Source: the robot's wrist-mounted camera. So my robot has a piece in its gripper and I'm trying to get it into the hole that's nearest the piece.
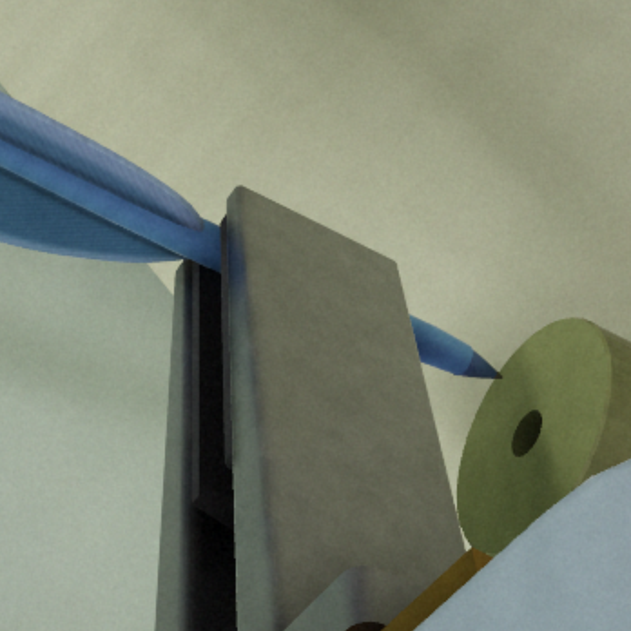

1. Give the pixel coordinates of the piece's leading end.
[502, 377]
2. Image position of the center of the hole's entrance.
[526, 433]
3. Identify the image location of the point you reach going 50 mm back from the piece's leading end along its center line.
[255, 269]
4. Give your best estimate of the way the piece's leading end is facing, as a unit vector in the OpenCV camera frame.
[0.79, 0.32, 0.53]
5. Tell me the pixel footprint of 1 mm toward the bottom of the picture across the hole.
5.6
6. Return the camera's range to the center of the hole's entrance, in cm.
21.4 cm
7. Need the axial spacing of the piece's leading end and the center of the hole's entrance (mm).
7 mm
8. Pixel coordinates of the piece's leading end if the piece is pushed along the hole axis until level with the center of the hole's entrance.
[532, 392]
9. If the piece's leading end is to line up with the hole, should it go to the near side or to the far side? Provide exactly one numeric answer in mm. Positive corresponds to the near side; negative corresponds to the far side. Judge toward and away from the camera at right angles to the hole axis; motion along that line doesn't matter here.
5
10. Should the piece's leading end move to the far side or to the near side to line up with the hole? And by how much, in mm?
Near side, 5 mm
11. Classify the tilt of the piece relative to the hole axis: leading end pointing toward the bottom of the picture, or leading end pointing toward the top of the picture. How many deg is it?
Up, 1 degree
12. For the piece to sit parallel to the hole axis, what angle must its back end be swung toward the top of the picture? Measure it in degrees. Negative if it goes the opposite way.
1
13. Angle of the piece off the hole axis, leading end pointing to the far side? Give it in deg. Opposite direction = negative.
5
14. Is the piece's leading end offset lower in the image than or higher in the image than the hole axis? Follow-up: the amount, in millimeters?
Higher, 7 mm
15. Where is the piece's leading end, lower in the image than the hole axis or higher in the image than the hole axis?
Higher
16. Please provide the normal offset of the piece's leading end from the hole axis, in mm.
9 mm
